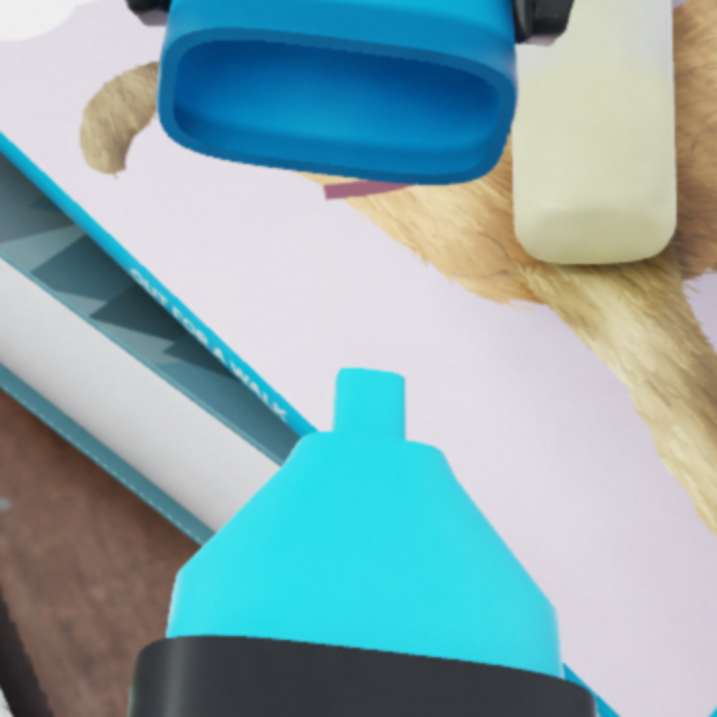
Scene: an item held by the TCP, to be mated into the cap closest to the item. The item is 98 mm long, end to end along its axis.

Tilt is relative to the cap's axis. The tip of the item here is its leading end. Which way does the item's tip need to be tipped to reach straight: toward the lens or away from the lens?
Away from the lens, by 2°.
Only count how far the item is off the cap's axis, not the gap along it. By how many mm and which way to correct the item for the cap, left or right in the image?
3 mm left
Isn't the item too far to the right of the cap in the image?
Yes
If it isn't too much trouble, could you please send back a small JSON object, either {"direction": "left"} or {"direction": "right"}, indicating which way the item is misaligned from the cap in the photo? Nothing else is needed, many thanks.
{"direction": "right"}
